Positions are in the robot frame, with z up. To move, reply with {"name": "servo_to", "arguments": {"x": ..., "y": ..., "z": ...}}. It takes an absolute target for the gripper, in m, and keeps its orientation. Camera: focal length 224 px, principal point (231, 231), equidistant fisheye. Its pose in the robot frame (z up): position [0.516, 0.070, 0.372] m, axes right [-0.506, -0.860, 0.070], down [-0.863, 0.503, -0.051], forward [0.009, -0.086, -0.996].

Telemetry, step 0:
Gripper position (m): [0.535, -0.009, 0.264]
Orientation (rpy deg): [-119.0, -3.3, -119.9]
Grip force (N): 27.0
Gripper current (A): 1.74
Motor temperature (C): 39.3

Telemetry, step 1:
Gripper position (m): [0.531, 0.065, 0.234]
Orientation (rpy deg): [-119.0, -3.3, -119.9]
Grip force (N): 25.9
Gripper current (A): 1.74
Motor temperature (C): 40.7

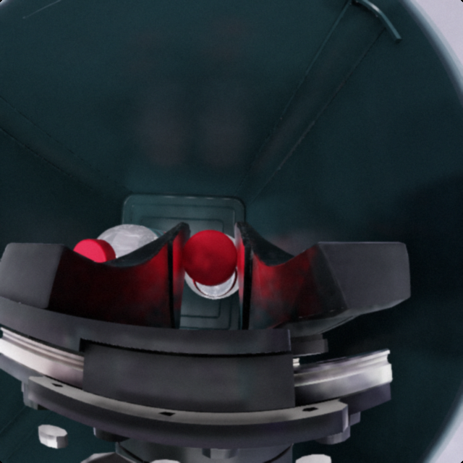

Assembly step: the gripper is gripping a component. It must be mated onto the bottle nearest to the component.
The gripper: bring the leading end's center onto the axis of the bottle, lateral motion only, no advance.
{"name": "servo_to", "arguments": {"x": 0.520, "y": 0.069, "z": 0.234}}
